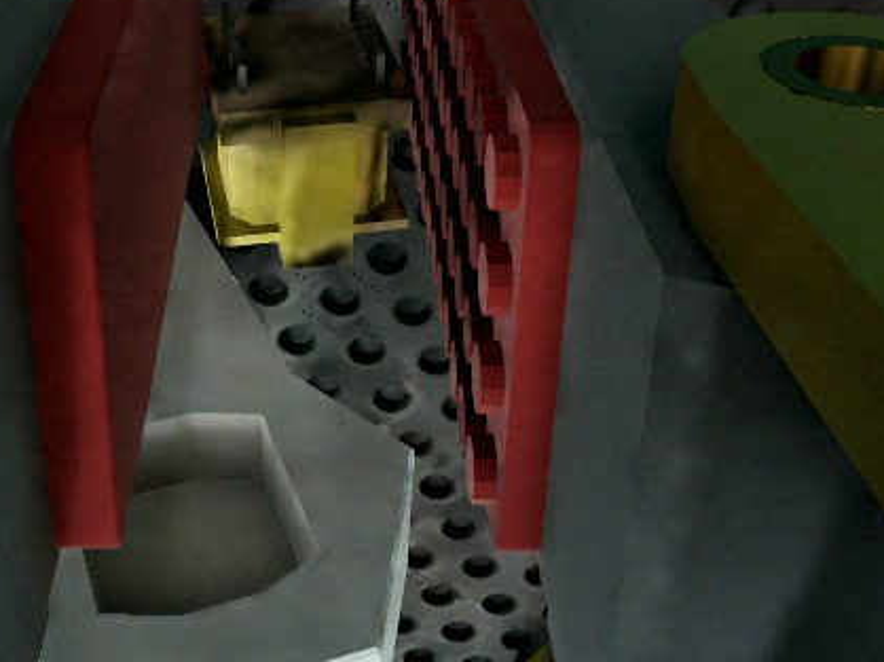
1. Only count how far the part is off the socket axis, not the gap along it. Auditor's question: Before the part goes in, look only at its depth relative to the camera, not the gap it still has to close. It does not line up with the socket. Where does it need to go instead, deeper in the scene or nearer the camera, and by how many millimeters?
Nearer the camera, 4.1 mm
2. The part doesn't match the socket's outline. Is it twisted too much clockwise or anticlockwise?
clockwise
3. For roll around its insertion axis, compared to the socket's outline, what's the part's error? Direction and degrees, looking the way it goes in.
Clockwise 9°
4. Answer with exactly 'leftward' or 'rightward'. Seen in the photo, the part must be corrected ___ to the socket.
leftward
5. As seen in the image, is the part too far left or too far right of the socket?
Too far right
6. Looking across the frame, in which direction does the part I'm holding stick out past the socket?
To the right.
